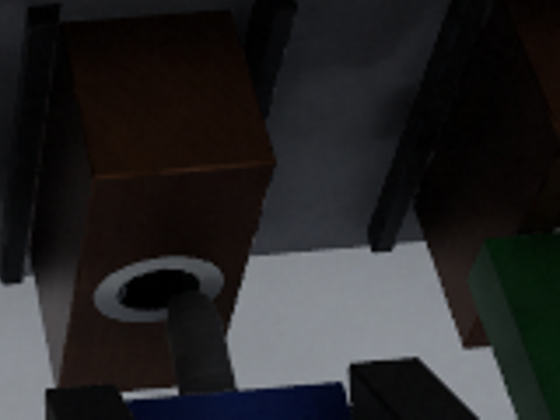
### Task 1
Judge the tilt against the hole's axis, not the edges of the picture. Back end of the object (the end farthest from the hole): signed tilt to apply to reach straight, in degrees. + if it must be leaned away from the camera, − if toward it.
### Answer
-8°
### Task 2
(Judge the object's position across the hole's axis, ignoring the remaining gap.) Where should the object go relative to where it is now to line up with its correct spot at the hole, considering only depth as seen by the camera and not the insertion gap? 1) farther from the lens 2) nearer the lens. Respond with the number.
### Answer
2
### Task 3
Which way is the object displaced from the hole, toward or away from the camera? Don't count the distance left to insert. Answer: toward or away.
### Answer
away
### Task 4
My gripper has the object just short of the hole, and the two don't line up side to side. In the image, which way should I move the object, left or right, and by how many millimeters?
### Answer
Left, 2.8 mm
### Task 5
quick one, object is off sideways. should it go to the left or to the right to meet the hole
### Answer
to the left
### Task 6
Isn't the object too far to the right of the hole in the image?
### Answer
Yes
